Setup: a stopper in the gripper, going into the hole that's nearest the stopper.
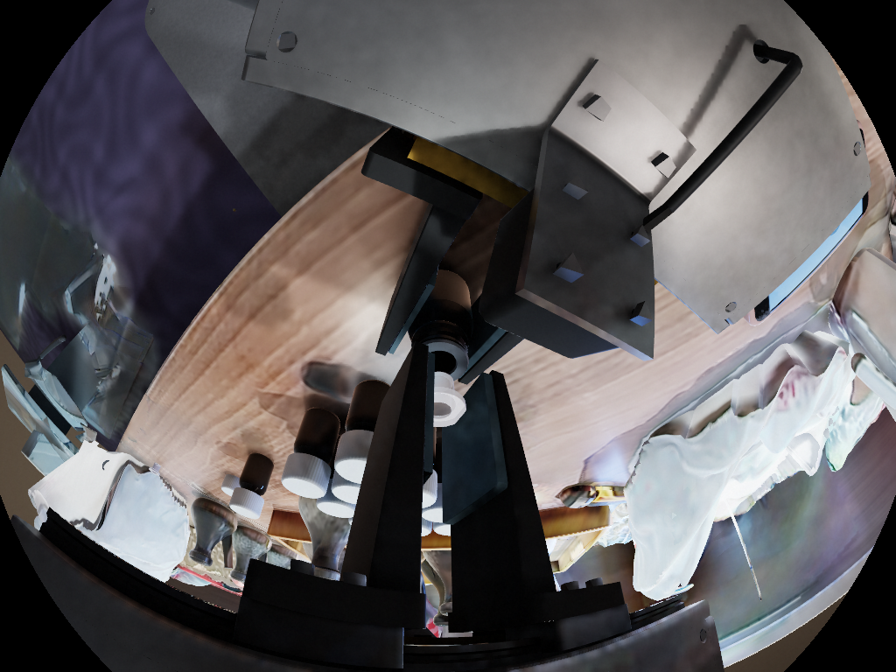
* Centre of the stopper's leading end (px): [438, 382]
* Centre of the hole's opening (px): [439, 364]
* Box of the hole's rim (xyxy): [422, 351, 456, 376]
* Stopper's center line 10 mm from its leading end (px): [438, 405]
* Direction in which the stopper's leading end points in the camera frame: [-0.01, -0.61, 0.79]
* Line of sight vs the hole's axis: 42°
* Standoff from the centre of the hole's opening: 2.4 mm
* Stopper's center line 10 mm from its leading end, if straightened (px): [438, 404]
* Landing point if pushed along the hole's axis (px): [438, 377]
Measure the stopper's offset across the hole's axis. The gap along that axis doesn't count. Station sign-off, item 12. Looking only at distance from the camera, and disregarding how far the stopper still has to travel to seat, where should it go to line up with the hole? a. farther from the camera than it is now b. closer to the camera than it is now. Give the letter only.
b
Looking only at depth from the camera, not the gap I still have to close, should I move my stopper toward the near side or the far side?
Toward the near side.
